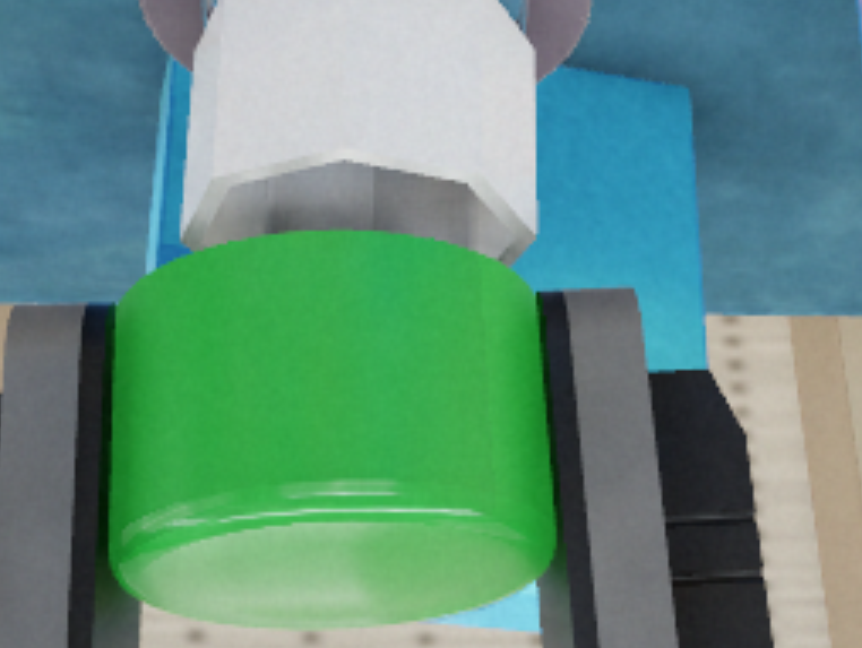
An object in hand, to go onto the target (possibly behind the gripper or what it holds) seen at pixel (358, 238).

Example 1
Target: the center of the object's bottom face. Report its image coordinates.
(328,325)
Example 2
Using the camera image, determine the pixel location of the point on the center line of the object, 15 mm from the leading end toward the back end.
(334,523)
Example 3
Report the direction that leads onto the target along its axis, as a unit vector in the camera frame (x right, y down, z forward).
[0.00, -0.91, 0.42]
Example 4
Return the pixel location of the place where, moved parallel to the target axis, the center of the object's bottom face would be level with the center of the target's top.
(330,271)
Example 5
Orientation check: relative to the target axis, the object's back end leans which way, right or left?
Right
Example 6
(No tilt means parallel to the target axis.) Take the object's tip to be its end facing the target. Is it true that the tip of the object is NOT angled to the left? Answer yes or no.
no
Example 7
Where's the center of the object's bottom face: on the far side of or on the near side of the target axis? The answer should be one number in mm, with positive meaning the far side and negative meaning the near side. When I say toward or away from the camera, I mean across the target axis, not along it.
5.4
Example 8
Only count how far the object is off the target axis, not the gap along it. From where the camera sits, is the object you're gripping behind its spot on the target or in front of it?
Behind
